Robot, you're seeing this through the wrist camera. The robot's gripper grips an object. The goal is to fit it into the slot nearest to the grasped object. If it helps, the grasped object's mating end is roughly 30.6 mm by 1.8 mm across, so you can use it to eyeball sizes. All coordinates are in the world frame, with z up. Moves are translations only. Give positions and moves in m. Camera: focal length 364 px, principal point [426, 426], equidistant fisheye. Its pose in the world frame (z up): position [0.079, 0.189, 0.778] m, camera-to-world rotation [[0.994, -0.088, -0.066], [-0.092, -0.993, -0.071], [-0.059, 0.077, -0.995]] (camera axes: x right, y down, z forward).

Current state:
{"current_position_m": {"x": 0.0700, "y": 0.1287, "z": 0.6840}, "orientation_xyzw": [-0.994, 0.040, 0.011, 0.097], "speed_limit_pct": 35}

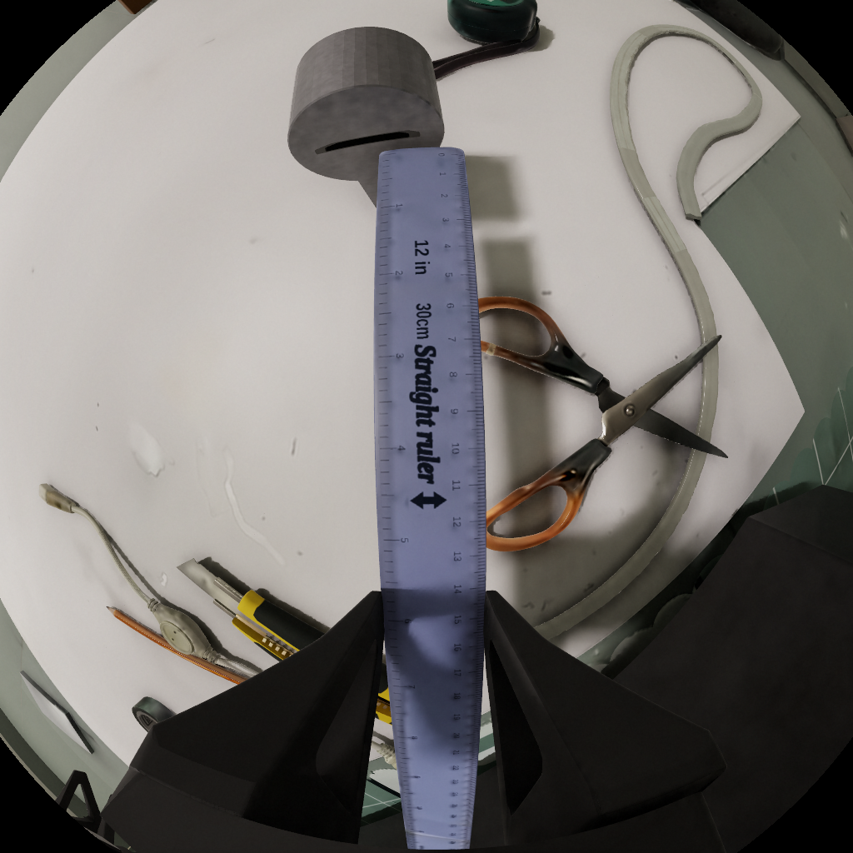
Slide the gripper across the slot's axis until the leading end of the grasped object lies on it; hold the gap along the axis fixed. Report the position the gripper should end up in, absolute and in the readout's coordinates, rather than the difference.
{"x": 0.0498, "y": 0.1287, "z": 0.6828}
